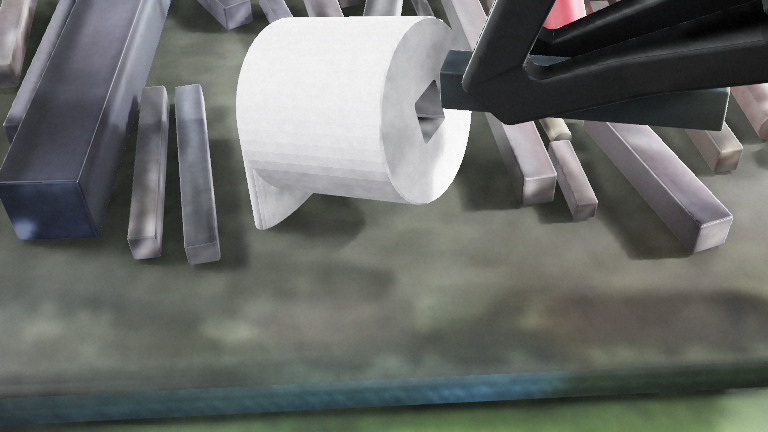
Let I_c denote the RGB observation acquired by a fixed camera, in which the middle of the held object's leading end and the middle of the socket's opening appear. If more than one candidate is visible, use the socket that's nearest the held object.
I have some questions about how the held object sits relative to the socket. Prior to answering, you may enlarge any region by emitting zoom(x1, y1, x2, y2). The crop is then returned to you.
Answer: zoom(310, 0, 540, 230)
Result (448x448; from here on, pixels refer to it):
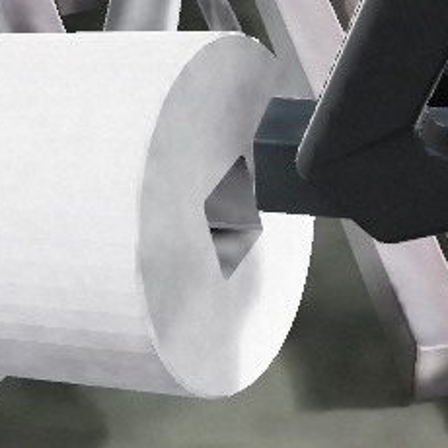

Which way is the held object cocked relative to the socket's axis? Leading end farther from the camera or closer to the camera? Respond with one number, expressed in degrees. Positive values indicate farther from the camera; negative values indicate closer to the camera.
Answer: -16.1

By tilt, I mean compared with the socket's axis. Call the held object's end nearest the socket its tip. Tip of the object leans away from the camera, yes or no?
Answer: No

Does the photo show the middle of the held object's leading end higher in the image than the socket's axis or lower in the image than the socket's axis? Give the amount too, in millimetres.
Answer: Higher, 8 mm

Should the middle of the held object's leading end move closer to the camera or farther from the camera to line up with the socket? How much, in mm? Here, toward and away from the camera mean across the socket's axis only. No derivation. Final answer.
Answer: Farther, 4 mm

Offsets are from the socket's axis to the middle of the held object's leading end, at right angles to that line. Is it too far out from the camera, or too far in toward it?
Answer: Too far in toward the camera, 4 mm.
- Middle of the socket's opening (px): [234, 217]
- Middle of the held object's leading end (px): [261, 153]
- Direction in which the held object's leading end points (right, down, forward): [-0.96, -0.11, 0.26]
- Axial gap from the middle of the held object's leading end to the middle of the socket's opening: 6 mm
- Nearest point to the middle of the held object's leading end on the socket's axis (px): [276, 220]
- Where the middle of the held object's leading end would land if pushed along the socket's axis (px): [218, 152]
